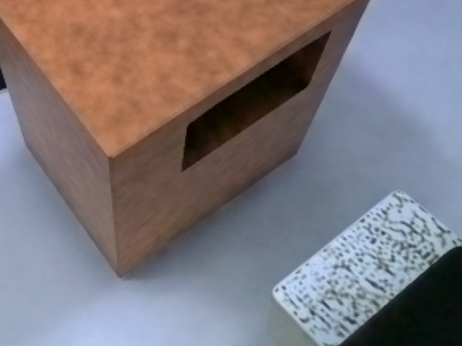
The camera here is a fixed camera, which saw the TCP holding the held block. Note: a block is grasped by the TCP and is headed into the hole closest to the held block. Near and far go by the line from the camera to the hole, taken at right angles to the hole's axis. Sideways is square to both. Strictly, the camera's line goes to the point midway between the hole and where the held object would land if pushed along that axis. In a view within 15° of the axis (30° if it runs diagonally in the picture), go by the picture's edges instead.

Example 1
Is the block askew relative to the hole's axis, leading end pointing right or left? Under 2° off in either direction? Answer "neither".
Left
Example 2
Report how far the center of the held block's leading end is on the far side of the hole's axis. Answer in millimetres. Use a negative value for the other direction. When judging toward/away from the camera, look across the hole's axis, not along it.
16.6
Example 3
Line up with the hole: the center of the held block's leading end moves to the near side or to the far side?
Near side
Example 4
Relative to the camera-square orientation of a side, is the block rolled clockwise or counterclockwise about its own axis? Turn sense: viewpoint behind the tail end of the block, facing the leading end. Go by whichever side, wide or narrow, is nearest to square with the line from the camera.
Clockwise
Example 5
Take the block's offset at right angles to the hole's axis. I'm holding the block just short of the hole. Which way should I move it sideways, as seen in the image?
Right.
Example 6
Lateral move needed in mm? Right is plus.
10.9 mm
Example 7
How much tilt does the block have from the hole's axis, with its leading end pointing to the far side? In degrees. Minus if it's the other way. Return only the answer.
8
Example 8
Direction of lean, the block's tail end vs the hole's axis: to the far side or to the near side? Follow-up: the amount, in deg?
Near side, 8°
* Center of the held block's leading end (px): [328, 259]
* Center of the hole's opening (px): [254, 103]
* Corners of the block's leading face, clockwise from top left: [267, 290], [398, 185], [378, 233], [261, 329]
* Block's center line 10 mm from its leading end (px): [367, 296]
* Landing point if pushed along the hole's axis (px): [231, 151]
